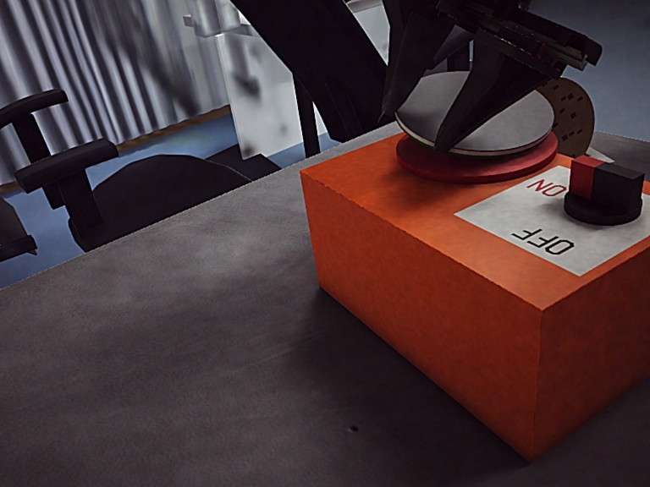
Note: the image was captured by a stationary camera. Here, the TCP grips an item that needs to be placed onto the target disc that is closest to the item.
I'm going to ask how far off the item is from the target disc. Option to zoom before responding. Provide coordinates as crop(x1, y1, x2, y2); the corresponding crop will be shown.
crop(350, 30, 630, 310)
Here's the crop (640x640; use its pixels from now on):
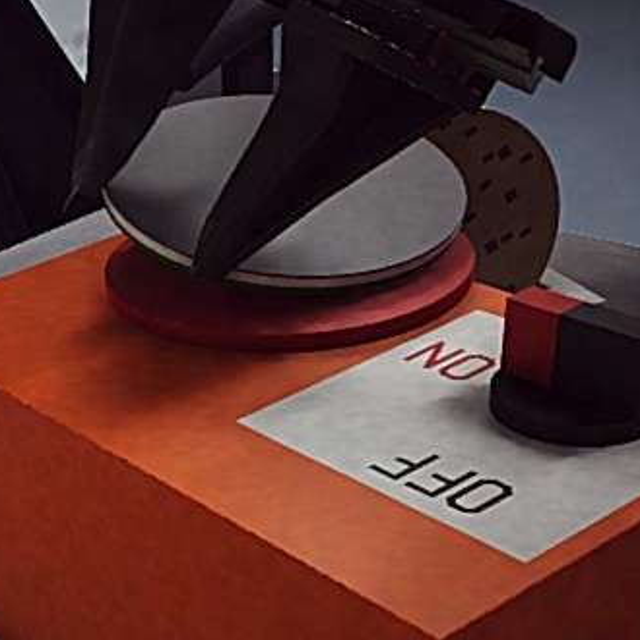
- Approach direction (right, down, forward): [0.13, 0.85, 0.51]
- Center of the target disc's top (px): (283,257)
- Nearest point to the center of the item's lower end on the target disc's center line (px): (283,210)
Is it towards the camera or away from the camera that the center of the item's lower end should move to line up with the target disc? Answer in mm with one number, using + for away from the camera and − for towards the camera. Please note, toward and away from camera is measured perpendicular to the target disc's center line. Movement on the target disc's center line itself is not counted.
-15.7
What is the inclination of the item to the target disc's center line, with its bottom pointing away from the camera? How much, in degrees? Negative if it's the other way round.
+10
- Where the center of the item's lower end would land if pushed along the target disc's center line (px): (278,239)
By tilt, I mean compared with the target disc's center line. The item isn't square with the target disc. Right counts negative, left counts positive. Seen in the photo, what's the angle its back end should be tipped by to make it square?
9°
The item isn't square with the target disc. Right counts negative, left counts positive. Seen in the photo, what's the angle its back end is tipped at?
-9°
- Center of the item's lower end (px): (278,193)
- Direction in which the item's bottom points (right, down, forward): [0.02, 0.73, 0.68]
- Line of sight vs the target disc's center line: 68 deg
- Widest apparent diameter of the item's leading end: 361 px
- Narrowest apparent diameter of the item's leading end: 180 px
